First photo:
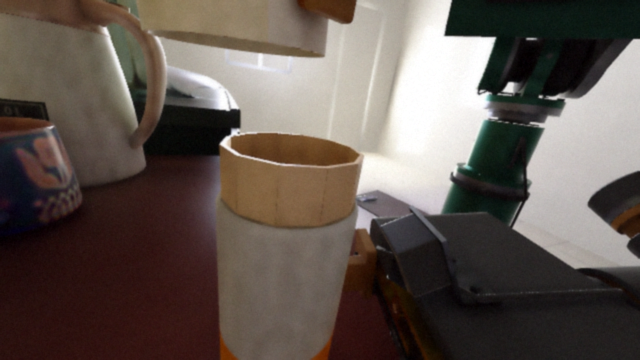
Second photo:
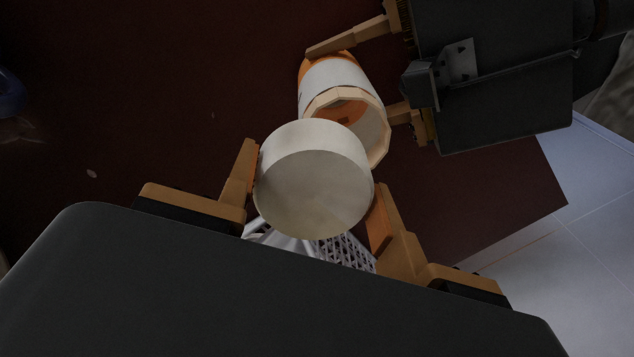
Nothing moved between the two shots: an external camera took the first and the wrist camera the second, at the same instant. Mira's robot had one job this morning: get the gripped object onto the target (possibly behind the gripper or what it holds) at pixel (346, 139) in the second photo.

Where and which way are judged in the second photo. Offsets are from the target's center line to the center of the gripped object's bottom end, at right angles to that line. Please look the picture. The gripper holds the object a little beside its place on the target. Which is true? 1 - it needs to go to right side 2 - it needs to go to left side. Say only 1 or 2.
1
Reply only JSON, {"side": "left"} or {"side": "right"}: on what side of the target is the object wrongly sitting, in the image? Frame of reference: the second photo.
{"side": "left"}
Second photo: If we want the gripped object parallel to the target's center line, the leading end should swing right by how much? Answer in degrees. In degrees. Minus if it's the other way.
-1
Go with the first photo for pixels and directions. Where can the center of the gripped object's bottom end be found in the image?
(243, 47)
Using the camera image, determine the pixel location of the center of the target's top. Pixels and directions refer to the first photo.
(295, 145)
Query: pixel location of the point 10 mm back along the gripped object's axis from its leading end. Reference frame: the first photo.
(242, 8)
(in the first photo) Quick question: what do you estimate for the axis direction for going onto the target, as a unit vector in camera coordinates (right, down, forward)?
[-0.13, 0.93, 0.35]
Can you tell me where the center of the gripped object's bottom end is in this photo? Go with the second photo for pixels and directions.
(312, 168)
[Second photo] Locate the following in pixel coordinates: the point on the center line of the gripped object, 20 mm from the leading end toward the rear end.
(313, 194)
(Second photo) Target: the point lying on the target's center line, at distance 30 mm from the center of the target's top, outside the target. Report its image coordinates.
(354, 166)
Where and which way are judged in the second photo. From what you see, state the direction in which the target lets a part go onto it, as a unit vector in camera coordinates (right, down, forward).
[-0.04, -0.50, 0.86]
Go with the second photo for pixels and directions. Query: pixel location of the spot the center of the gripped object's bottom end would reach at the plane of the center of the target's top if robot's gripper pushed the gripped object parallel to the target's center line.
(310, 142)
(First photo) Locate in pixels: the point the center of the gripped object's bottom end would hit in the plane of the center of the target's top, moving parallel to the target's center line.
(243, 136)
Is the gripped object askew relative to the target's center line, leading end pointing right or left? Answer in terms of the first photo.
Right
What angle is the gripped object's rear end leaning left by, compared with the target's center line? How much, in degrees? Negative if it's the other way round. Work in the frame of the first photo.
+2
